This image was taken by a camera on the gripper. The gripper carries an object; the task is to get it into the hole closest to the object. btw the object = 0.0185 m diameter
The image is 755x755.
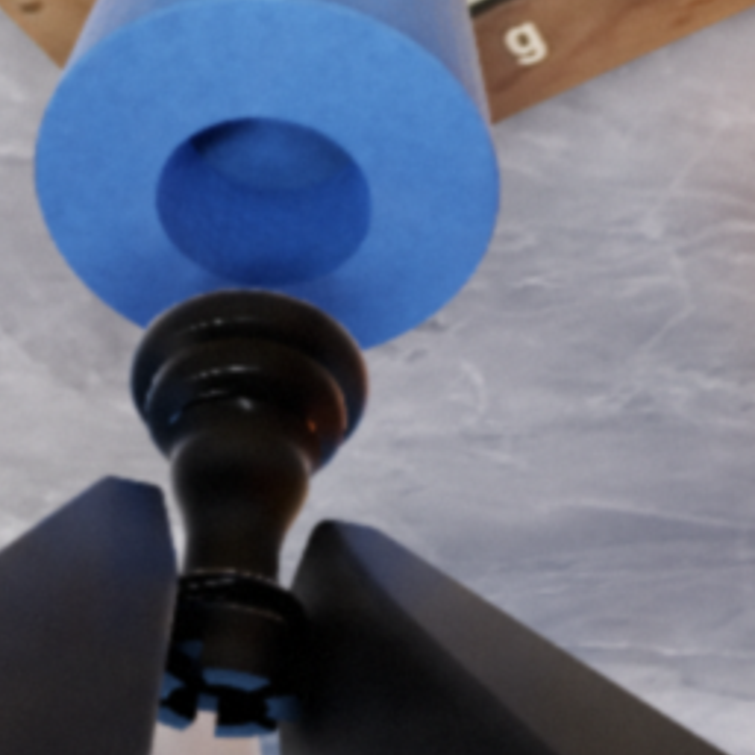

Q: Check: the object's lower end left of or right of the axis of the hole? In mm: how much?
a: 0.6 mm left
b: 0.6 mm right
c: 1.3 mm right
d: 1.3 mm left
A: b

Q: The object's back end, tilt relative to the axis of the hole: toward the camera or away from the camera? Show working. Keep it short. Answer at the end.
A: Leading end at (250, 370)
20 mm back along its center line: (228, 591)
If it were straight, that would be at (223, 597)
The difference has a component of 6.3 px toward the camera
At about 7.05 px/mm, that's 6.3 / 7.05 = 0.9 mm
Its back end leans asin(0.9 / 20) = 3° that way, so its leading end points away from the camera
Final answer: Toward

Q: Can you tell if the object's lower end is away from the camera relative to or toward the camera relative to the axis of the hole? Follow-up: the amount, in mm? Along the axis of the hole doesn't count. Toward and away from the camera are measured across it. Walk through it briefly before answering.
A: Leading end at (250, 370), hole at (263, 207)
Gap along the axis ≈ 24.3 mm
Pushed straight in, it lands at (272, 182)
Its miss has a component of 26.6 px toward the camera
Scale that way ≈ 8.01 px/mm
Offset = 26.6 / 8.01 = 3.3 mm
Final answer: Toward, 3.3 mm

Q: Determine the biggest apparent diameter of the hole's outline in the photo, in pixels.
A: 217 px

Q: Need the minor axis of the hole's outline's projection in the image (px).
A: 168 px

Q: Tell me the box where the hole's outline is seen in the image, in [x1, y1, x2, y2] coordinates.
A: [155, 117, 371, 286]

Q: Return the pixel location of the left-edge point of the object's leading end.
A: (133, 357)

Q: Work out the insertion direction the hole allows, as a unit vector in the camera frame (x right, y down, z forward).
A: [0.08, -0.76, 0.65]

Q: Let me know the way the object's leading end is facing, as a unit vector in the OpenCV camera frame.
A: [0.07, -0.73, 0.68]
